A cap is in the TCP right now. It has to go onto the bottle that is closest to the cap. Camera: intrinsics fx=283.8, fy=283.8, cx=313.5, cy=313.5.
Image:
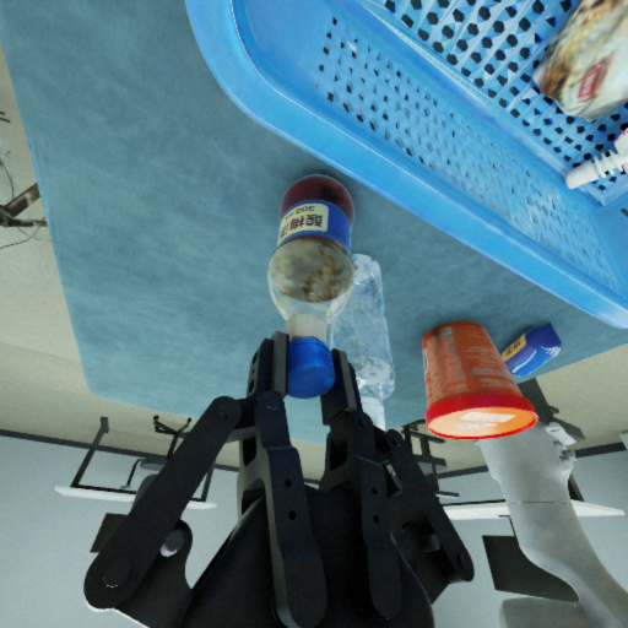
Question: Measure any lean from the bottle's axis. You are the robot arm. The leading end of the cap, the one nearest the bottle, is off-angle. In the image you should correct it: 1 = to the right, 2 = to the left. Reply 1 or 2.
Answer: 1
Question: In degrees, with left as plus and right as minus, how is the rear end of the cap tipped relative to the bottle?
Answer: -9°
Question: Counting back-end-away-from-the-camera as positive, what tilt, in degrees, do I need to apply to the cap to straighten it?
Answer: 12 degrees
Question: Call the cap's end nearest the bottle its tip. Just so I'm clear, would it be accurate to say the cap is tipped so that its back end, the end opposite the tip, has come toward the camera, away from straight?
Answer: Yes
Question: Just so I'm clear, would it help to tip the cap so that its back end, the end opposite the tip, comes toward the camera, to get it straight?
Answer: No
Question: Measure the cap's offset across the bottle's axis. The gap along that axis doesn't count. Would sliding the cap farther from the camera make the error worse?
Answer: Yes
